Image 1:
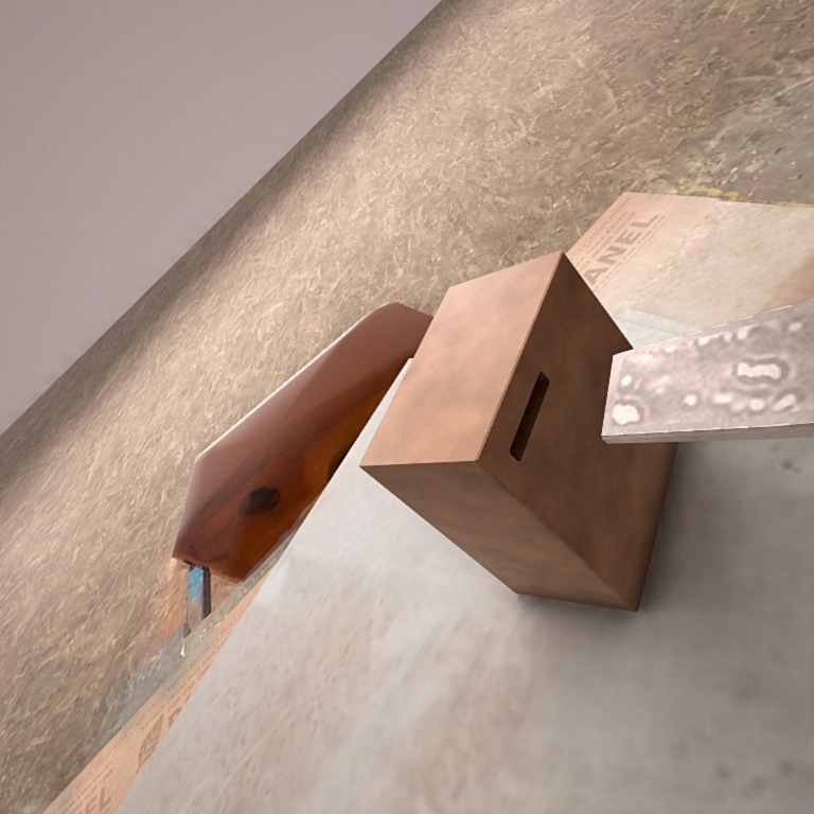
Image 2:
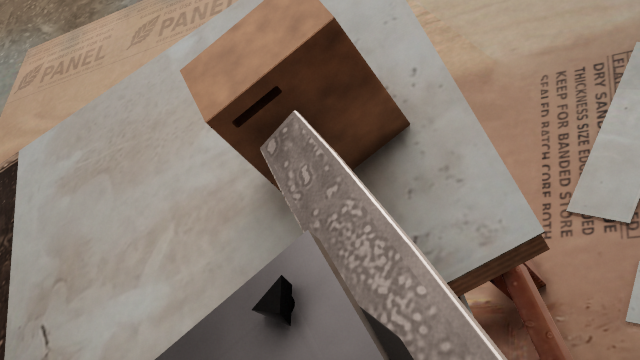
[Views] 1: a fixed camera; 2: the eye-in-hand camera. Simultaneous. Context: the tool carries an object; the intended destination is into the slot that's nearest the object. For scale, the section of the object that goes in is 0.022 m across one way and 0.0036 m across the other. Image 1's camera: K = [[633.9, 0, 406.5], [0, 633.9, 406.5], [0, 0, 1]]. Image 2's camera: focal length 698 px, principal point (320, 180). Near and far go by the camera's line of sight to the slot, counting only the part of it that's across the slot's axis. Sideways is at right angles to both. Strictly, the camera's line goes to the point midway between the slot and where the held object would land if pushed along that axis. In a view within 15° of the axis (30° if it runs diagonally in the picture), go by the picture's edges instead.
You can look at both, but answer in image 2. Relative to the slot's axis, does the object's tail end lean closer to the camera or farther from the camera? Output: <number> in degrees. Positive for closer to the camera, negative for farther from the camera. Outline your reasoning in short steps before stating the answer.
If it were straight, the object would be seen about 41° from end-on
It's seen about 40° from end-on
Its tail end leans 41 - 40 = 1° closer to the camera, so its leading end points farther from the camera
Answer: 1

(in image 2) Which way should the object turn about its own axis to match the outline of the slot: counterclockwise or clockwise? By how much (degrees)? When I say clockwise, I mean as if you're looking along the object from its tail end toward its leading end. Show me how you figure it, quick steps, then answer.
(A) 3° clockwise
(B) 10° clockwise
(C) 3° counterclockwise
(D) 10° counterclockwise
Across its leading end, its midline runs from (261, 150) to (297, 111)
Matched to the slot, that would run from (258, 148) to (299, 113)
So it's rolled about 10° counterclockwise
Answer: B

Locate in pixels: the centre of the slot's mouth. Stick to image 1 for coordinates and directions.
(530, 415)

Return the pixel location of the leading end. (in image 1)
(611, 397)

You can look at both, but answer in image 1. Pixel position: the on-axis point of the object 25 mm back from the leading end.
(742, 376)

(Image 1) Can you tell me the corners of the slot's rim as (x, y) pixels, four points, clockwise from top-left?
(540, 369), (550, 381), (519, 463), (508, 452)

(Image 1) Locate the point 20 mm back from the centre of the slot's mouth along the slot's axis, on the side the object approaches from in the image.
(611, 406)

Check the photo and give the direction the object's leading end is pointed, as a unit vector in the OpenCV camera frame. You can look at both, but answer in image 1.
[-0.67, 0.14, 0.73]

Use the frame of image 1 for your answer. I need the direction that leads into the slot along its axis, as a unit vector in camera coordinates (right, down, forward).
[-0.66, 0.10, 0.74]

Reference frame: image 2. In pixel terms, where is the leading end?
(279, 131)

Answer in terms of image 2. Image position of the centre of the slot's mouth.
(256, 107)

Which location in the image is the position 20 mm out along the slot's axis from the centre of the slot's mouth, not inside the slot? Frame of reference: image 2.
(274, 136)

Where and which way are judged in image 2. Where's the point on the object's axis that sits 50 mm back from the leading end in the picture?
(338, 214)

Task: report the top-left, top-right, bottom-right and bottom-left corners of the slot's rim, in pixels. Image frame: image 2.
(231, 122), (276, 85), (282, 91), (237, 128)

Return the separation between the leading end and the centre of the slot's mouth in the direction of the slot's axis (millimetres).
19.1 mm

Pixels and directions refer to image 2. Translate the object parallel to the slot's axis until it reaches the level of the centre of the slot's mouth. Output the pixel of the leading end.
(262, 103)

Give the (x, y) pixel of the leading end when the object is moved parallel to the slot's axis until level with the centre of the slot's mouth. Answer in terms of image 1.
(534, 407)
